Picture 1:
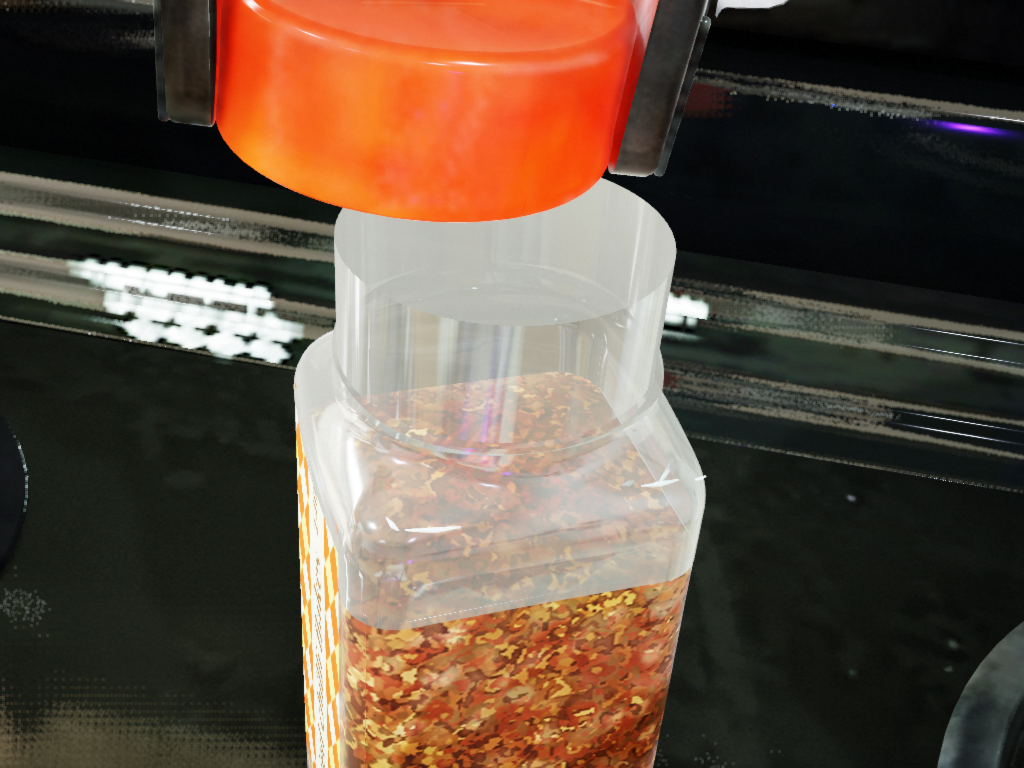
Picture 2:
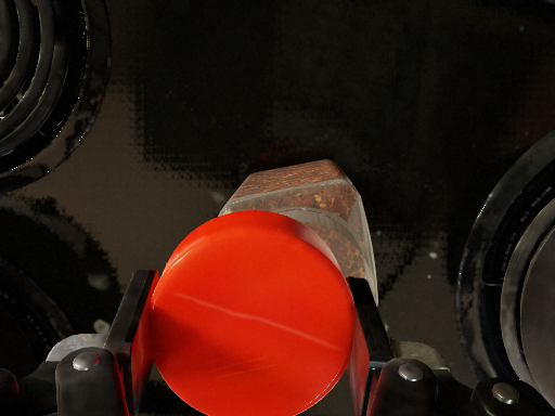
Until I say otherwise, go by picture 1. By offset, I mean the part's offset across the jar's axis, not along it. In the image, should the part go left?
No

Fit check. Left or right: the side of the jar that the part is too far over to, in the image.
Left

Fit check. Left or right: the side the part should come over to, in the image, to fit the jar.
Right

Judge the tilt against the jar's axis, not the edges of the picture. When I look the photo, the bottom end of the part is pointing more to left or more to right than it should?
left

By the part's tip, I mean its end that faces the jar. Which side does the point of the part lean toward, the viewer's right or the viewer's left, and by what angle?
The viewer's left, 5°

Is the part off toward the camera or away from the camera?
away from the camera
